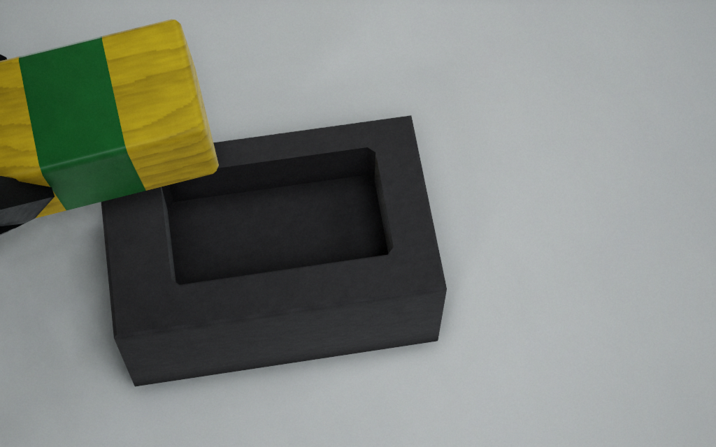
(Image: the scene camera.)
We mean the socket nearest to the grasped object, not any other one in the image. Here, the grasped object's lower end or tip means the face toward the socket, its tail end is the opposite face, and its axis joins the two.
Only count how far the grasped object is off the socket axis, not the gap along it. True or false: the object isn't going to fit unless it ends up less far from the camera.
True

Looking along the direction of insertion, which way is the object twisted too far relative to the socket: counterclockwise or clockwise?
counterclockwise

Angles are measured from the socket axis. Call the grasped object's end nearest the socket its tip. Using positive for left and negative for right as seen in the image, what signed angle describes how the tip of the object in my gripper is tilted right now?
-4°

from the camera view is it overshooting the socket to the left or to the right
to the left

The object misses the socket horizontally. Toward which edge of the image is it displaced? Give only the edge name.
left

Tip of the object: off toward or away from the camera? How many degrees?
Away, 5°

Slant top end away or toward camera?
away

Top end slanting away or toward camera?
toward
